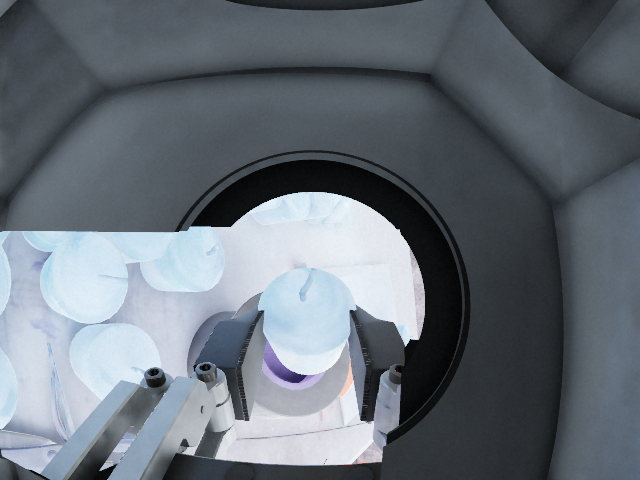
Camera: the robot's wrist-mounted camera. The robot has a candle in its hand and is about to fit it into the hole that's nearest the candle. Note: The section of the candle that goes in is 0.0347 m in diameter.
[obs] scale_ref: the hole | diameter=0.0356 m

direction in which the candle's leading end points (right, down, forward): [-0.02, 0.62, 0.78]
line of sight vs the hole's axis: 28.5°
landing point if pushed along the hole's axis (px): [296, 349]
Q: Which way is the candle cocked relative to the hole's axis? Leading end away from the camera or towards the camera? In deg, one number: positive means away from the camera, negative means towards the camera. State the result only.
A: 22.3
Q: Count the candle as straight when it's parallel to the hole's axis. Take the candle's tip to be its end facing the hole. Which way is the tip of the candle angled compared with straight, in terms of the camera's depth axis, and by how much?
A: Away from the camera, 22.3°
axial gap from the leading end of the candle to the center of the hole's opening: 13.6 mm
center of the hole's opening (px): [293, 350]
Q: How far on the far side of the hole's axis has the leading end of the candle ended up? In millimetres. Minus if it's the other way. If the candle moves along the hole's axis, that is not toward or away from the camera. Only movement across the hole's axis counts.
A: 1.6
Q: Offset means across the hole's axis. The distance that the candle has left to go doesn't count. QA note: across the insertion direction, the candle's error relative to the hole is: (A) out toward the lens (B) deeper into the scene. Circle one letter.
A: B
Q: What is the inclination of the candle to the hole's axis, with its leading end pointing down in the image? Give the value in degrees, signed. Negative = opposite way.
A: 17.8
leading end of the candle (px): [308, 343]
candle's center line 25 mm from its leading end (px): [307, 323]
